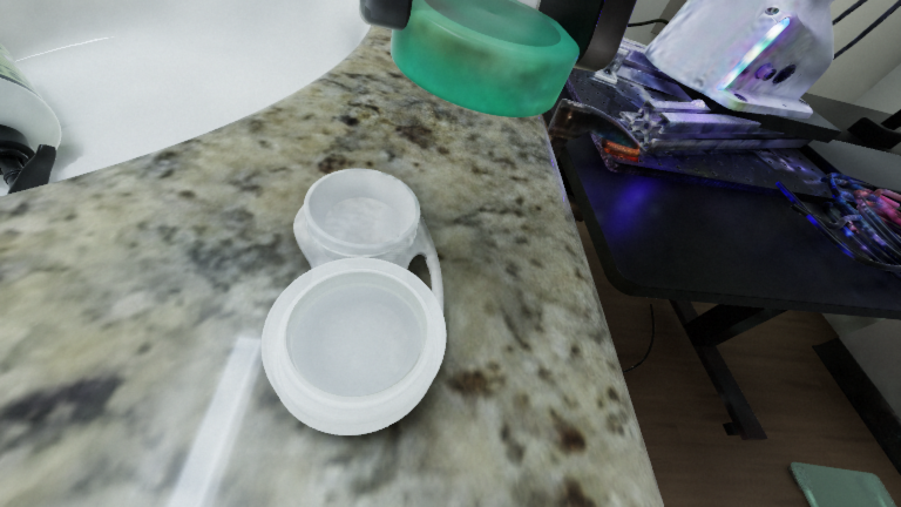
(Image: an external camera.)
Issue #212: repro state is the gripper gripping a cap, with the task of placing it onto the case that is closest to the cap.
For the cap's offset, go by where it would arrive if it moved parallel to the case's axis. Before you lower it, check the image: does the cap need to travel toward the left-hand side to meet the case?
Yes

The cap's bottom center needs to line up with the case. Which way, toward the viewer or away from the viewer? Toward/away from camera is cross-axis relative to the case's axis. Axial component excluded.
Toward

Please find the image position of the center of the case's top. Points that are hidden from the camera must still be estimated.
(364, 204)

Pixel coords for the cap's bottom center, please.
(475, 70)

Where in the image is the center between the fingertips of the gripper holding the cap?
(477, 45)

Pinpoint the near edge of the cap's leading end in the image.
(479, 113)

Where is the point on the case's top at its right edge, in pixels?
(421, 213)

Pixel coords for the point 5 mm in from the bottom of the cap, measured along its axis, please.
(484, 40)

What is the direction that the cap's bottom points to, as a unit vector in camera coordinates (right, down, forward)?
[-0.24, 0.62, 0.75]

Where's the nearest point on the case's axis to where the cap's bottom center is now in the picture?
(369, 57)

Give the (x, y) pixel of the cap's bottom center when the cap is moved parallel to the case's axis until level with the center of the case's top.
(440, 203)
